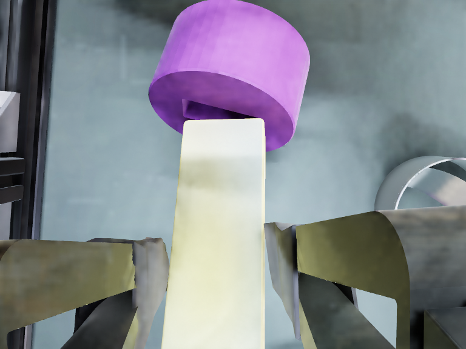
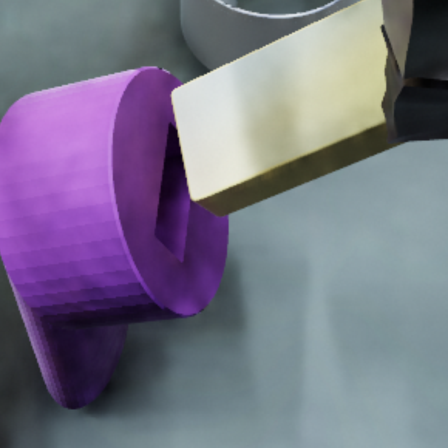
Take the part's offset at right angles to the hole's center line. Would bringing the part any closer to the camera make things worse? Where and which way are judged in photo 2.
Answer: Yes

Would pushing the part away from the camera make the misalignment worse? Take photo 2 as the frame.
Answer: No

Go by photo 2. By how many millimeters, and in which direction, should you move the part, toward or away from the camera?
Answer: 3.8 mm away from the camera

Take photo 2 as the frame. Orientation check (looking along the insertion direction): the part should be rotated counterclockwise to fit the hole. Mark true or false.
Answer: False

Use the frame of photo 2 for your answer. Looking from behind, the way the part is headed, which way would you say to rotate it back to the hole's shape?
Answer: Clockwise.

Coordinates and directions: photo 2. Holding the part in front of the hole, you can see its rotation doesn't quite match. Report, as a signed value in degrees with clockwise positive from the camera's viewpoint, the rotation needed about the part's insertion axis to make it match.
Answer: +10 degrees

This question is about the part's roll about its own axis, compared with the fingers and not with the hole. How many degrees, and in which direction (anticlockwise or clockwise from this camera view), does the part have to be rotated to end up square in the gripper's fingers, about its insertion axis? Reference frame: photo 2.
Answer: 5°, clockwise

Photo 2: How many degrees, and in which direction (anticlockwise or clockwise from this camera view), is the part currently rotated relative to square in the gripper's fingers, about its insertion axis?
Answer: 5°, anticlockwise

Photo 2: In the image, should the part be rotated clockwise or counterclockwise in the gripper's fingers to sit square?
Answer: clockwise

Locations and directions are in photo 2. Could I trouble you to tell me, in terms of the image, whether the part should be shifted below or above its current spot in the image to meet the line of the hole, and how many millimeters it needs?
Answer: Below, 6.7 mm

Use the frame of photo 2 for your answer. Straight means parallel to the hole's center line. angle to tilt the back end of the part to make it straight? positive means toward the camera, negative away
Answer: +3°

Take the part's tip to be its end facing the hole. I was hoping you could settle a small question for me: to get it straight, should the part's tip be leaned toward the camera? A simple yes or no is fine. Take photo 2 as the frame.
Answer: No

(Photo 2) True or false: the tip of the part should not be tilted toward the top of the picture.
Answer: False
